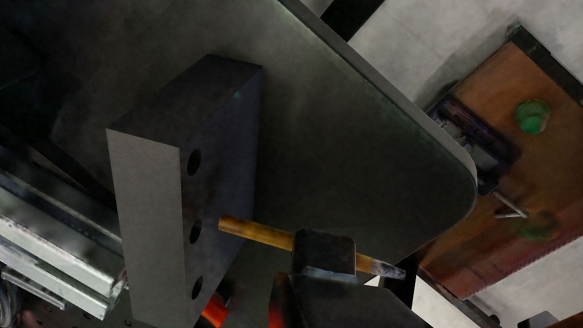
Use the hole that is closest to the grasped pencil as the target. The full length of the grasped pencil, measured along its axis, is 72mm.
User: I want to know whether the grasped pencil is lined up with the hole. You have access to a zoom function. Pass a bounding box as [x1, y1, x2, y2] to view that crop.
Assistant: [160, 130, 290, 260]
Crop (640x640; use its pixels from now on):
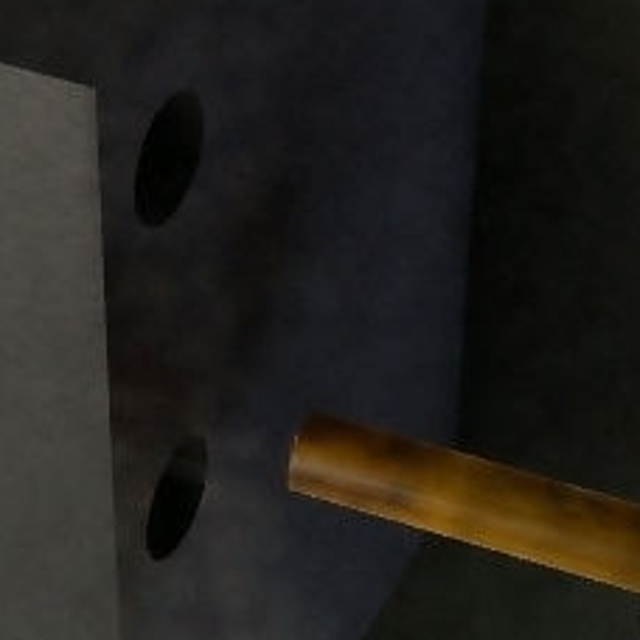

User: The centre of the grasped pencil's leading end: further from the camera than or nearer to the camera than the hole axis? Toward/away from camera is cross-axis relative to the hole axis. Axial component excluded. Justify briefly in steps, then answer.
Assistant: Leading end at (290, 446), hole at (177, 498)
Gap along the axis ≈ 6.4 mm
Pushed straight in, it lands at (215, 424)
Its miss has a component of 12.9 px further from the camera
Scale that way ≈ 4.5 px/mm
Offset = 12.9 / 4.5 = 2.9 mm
So: further

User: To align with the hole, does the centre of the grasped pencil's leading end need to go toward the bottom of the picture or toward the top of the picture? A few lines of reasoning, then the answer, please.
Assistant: Leading end at (290, 446), hole at (177, 498)
Gap along the axis ≈ 6.4 mm
Pushed straight in, it lands at (215, 424)
Its miss has a component of 81.3 px toward the top of the picture
Scale that way ≈ 13.1 px/mm
Offset = 81.3 / 13.1 = 6.2 mm
So: down

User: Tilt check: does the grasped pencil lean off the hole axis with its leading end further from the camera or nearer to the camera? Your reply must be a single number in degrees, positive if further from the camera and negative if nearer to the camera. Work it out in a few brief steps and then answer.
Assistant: If it were straight, the grasped pencil would be seen about 72° from end-on
It's seen about 79° from end-on
Its tail end leans 79 - 72 = 7° further from the camera, so its leading end points nearer to the camera
So: -7
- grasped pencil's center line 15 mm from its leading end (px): (475, 500)
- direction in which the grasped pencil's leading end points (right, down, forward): [-0.96, -0.27, 0.08]
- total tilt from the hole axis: 7 degrees
